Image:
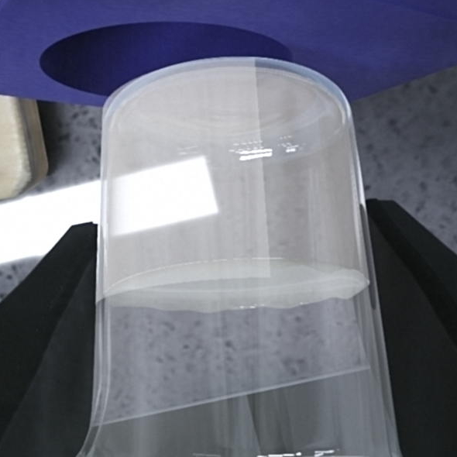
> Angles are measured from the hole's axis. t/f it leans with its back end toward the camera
true
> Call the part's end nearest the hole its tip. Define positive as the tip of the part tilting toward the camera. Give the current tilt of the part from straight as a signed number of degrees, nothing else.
-8.3
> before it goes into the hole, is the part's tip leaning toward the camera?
no
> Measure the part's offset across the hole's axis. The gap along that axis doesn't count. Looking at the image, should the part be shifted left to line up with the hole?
Yes
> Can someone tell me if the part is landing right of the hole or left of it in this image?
It's landing right of it.
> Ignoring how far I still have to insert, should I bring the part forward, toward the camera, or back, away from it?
I should bring it forward.
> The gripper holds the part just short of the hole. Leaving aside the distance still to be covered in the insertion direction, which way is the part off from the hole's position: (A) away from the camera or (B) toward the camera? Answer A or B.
A
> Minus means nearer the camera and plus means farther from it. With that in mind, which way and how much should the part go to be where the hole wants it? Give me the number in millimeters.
-1.8 mm
